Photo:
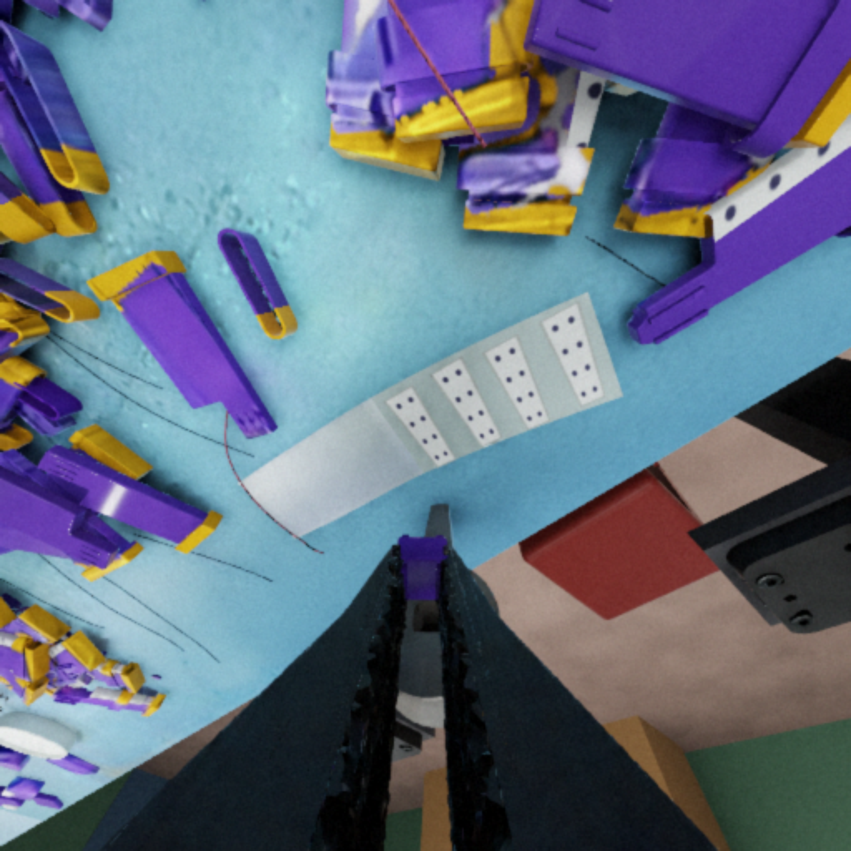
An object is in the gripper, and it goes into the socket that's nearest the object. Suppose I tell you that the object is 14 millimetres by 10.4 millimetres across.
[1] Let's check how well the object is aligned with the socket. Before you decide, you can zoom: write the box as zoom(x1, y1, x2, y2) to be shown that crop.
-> zoom(290, 510, 500, 720)
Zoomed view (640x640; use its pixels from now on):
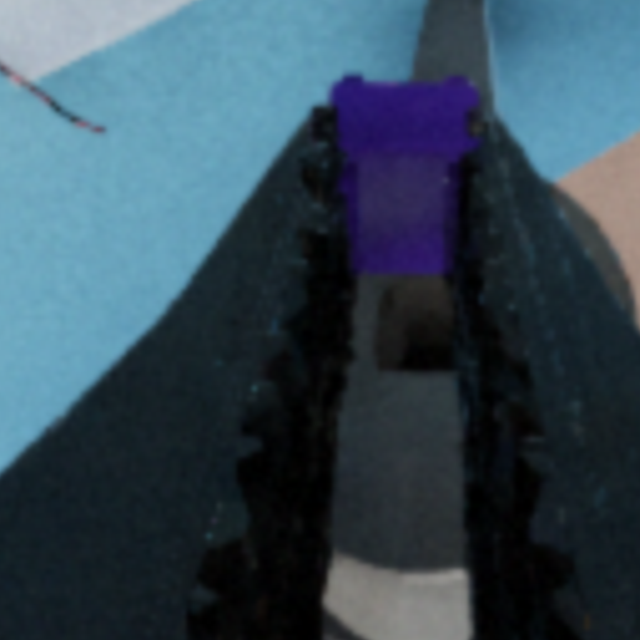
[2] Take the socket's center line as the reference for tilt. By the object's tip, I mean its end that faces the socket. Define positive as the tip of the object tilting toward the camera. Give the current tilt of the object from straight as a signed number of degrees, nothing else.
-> -12
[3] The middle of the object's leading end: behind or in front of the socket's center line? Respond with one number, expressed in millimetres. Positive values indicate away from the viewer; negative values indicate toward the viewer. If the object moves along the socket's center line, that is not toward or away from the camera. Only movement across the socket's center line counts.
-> -7
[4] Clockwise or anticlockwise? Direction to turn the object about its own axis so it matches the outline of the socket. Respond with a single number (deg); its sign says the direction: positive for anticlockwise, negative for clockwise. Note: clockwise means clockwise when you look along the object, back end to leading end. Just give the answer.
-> -3
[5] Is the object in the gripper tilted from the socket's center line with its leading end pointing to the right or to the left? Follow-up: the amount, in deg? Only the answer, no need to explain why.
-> Left, 7 degrees
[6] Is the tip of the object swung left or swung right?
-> It's swung left.
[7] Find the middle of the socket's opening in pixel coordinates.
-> (433, 323)
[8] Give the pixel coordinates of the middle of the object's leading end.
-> (403, 241)
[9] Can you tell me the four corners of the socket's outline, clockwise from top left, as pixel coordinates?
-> (381, 281), (492, 278), (492, 371), (370, 372)
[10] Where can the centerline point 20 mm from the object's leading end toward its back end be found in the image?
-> (403, 137)
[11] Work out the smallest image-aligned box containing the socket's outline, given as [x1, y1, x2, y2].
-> [370, 278, 492, 372]
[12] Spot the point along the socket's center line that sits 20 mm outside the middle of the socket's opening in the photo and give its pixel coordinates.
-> (406, 218)
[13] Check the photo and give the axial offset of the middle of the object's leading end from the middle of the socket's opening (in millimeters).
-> 26 mm
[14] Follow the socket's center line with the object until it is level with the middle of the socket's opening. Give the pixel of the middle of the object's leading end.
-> (442, 384)
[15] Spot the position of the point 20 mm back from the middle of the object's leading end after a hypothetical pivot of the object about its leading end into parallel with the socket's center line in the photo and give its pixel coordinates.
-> (367, 106)
